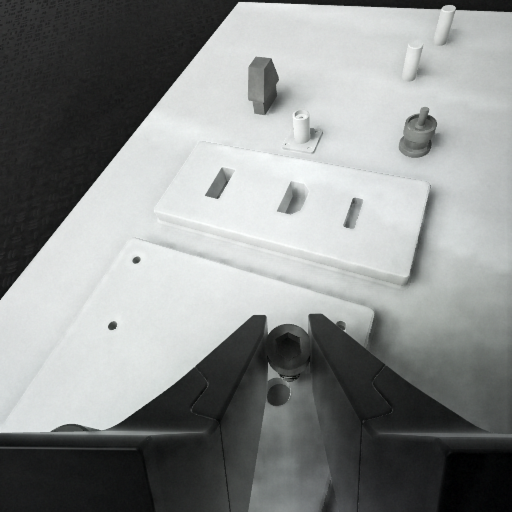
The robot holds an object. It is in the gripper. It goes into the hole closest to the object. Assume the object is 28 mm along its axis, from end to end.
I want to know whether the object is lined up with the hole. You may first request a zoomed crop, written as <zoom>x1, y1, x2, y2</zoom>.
<zoom>230, 310, 340, 420</zoom>
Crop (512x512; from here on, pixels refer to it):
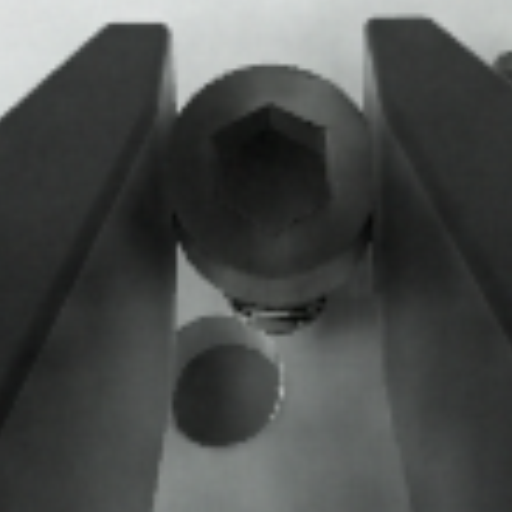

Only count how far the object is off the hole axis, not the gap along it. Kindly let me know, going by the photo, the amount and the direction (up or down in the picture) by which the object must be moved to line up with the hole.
Down, 7 mm

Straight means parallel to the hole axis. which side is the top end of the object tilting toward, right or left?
right

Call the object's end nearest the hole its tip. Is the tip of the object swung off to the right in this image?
No.

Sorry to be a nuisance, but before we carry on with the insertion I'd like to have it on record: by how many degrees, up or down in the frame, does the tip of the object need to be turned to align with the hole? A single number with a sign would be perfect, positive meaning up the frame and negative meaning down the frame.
-2°

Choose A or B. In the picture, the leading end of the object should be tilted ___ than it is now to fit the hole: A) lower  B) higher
A

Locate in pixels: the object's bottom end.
x=276, y=275

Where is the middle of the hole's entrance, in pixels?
x=218, y=378

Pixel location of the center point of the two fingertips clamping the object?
x=252, y=98

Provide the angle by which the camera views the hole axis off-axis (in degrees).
13

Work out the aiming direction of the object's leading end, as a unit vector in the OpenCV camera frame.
[0.09, 0.50, 0.86]

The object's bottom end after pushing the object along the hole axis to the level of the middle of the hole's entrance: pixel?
x=277, y=279
